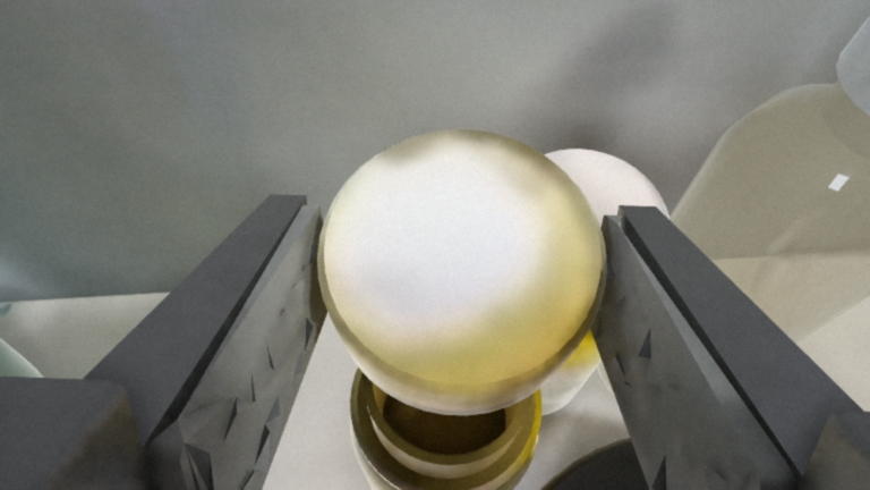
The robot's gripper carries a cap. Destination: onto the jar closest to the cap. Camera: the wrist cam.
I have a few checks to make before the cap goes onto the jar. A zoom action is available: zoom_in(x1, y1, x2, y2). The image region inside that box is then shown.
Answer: zoom_in(150, 30, 610, 490)
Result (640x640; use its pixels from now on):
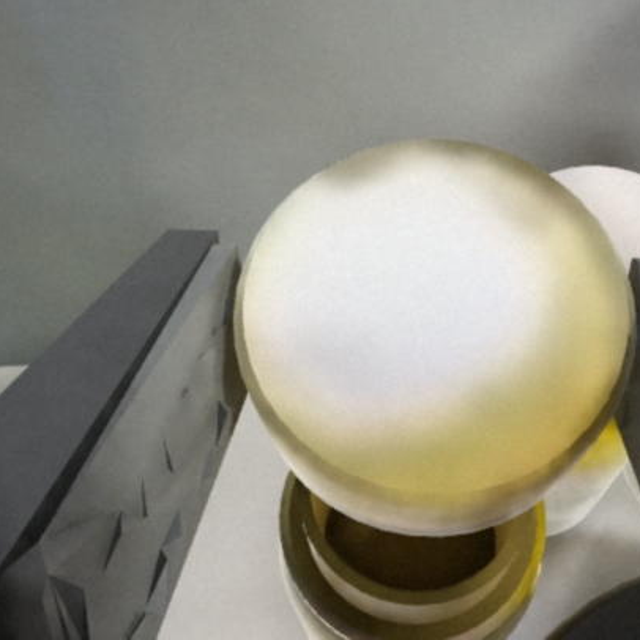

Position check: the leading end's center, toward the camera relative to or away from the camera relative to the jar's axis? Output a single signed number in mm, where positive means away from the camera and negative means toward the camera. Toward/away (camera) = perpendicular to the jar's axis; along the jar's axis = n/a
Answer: 4.9

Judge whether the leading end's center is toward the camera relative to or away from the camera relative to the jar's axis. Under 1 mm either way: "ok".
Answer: Away

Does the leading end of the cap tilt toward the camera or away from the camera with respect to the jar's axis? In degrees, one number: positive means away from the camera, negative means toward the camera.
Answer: 8
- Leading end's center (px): (428, 360)
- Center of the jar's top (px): (416, 480)
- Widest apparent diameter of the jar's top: 238 px
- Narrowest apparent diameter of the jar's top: 229 px
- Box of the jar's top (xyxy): [298, 374, 534, 604]
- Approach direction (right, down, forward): [-0.01, 0.53, 0.85]

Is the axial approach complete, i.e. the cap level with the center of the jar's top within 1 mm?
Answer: No
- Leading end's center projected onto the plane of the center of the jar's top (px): (420, 439)
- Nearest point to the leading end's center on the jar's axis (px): (423, 409)
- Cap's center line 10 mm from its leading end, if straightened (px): (434, 304)
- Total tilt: 8 deg
